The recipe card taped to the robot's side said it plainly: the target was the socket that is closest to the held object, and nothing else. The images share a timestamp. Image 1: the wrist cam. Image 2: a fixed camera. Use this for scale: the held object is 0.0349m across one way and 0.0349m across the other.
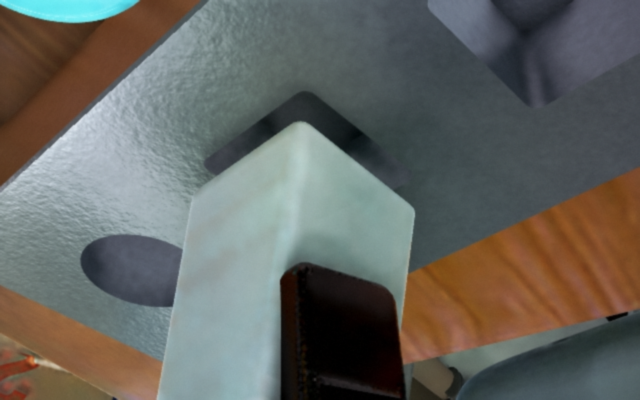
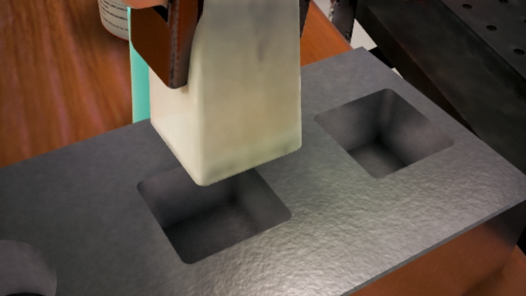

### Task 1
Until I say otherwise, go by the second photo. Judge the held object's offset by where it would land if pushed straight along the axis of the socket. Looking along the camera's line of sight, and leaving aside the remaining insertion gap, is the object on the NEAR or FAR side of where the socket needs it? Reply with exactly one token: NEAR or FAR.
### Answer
FAR
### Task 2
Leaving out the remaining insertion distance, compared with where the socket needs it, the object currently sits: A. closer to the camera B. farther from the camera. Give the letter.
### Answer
B
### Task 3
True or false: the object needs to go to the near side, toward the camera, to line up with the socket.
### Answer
True
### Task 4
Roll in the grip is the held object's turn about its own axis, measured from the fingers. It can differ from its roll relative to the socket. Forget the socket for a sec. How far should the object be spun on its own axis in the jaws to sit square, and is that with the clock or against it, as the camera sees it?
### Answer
7 degrees against the clock
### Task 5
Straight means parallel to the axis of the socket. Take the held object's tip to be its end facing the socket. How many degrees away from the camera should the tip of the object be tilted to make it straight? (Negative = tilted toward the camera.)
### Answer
2°
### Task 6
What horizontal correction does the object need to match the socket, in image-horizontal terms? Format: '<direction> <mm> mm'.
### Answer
left 4.0 mm
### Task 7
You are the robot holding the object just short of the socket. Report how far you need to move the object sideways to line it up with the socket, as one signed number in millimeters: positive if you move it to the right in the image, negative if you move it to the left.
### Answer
-4.0 mm
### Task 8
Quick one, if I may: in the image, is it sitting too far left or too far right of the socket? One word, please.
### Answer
right
